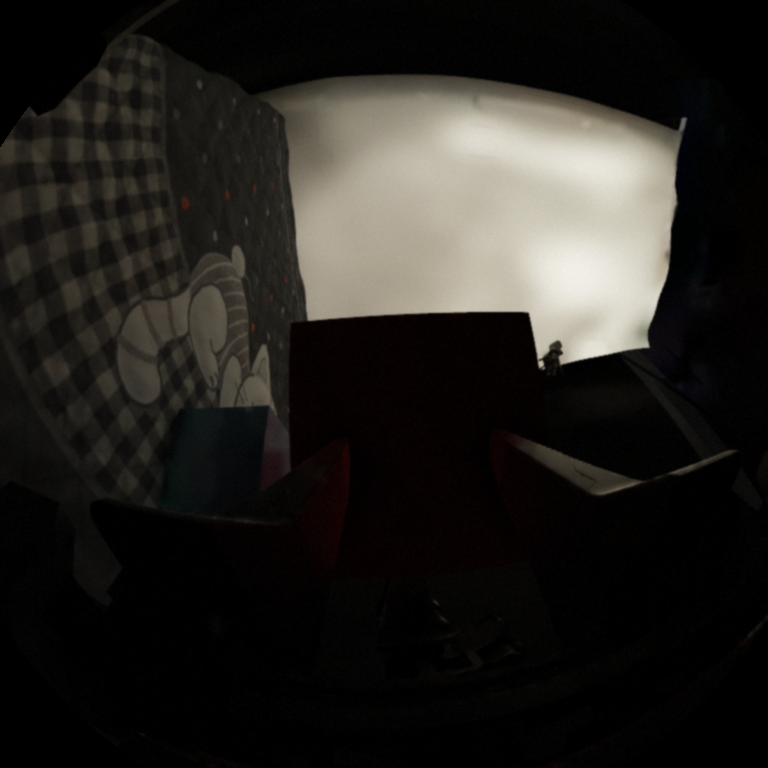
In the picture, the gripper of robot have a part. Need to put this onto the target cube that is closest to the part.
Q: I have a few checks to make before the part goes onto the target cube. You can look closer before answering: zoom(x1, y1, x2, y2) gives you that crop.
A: zoom(130, 250, 560, 680)
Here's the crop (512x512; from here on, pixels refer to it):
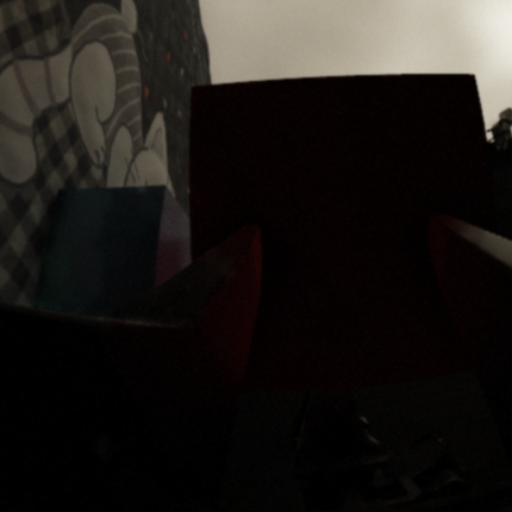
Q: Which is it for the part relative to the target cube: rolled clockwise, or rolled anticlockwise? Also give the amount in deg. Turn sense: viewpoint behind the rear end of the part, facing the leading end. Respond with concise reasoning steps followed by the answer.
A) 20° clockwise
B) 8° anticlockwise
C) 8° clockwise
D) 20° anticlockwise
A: Across its leading end, its midline runs from x=222, y=128 to x=231, y=348
Matched to the target cube, that would run from x=230, y=144 to x=221, y=353
So it's rolled about 20° anticlockwise
Answer: D
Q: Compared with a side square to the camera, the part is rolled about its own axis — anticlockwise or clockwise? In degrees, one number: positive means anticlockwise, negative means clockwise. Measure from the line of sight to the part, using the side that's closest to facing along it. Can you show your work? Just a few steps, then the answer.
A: Across its leading end, its midline runs from x=222, y=128 to x=231, y=348
Square to the camera, that would run from x=222, y=128 to x=231, y=348
So it's rolled about 0°
Answer: 0
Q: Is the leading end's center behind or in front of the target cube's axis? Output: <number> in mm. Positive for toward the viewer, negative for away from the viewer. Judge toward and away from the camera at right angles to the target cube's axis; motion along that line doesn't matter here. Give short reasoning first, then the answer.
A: Leading end at x=224, y=238, target cube at x=180, y=267
Gap along the axis ≈ 24.8 mm
Pushed straight on, it lands at x=172, y=238
Its miss has a component of 7.7 px toward the viewer
Scale that way ≈ 0.7 px/mm
Offset = 7.7 / 0.7 = 11.0 mm
Answer: 11.0
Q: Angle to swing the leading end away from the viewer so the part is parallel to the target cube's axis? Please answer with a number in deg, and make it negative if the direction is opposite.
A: -1
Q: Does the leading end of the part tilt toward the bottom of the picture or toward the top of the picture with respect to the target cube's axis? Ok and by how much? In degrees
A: 0°
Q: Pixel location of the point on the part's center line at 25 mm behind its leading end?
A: x=280, y=236
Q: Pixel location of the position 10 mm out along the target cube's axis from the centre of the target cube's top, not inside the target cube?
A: x=200, y=267
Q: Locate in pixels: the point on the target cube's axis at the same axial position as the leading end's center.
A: x=230, y=267
